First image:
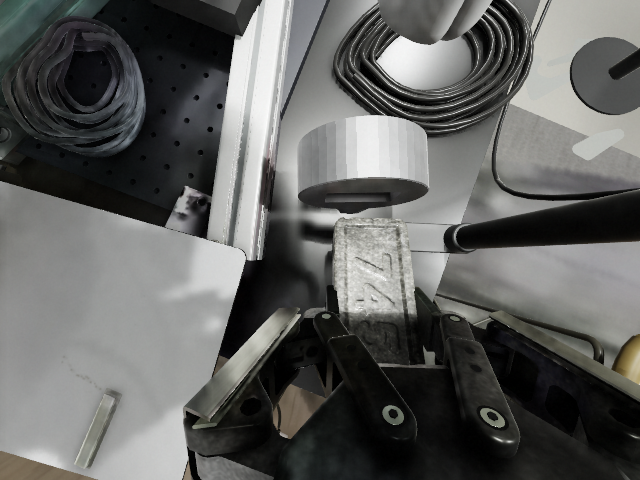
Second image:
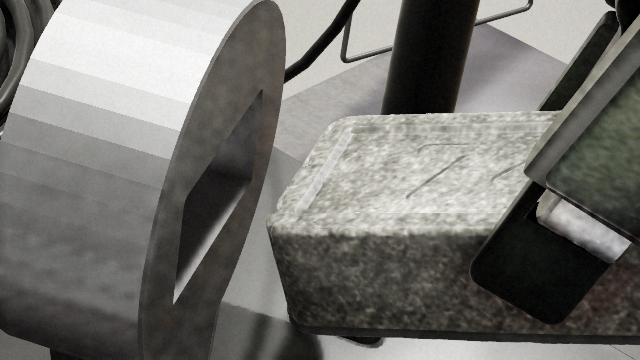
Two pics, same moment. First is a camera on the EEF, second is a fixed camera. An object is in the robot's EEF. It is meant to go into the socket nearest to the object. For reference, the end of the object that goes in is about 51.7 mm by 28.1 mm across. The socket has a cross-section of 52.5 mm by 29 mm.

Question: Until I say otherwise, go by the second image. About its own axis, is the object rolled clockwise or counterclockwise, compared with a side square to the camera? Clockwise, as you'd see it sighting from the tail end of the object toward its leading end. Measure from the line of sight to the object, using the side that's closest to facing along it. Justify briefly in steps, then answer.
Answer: Across its leading end, its midline runs from (290, 171) to (317, 268)
Square to the camera, that would run from (304, 162) to (304, 279)
So it's rolled about 34° counterclockwise
=> counterclockwise

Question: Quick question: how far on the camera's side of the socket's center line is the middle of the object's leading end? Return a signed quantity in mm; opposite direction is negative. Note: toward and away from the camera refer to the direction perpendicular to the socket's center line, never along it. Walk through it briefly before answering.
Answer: The second image: leading end at (304, 220), socket at (220, 190)
The first image: leading end at (366, 225), socket at (360, 197)
Let g be the gap along the axis, d the offset away from the second image's camera, and s the offset downward in the second image
s ≈ 1.1 mm
In the second image it looks 20.8 mm out along the axis: 0.97 g + 0.23 d = 20.8
In the first image it looks 4.0 mm across the axis (right is positive): 0.68 d - 0.73 s = 4.0
Solving: g = 19.8 mm, d = 7.1 mm
=> -7.1

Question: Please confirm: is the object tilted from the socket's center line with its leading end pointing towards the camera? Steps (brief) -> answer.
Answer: If it were straight, the object would be seen about 80° from end-on
It's seen about 66° from end-on
Its tail end leans 80 - 66 = 14° towards the camera, so its leading end points away from the camera
=> no

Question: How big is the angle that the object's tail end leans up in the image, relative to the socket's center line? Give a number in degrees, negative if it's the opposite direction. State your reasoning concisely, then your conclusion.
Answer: Leading end at (304, 220)
30 mm back along its center line: (426, 220)
If it were straight, that would be at (427, 257)
The difference has a component of 35.2 px up in the image
At about 4.39 px/mm, that's 35.2 / 4.39 = 8.0 mm
Its tail end leans asin(8.0 / 30) = 15° that way, so its leading end points down in the image
=> 15

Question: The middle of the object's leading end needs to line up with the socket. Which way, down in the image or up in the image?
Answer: up

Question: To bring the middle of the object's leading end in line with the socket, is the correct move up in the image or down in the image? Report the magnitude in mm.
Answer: up, 1.1 mm
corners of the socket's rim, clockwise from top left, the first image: (325, 193), (402, 192), (390, 201), (324, 202)
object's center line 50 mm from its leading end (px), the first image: (371, 291)
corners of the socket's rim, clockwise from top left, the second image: (264, 84), (251, 181), (172, 305), (183, 201)
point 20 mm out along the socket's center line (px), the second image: (302, 215)
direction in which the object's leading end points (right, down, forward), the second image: [-0.92, 0.02, 0.39]
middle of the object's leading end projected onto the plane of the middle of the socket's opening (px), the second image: (225, 197)
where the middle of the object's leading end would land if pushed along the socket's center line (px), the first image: (366, 199)
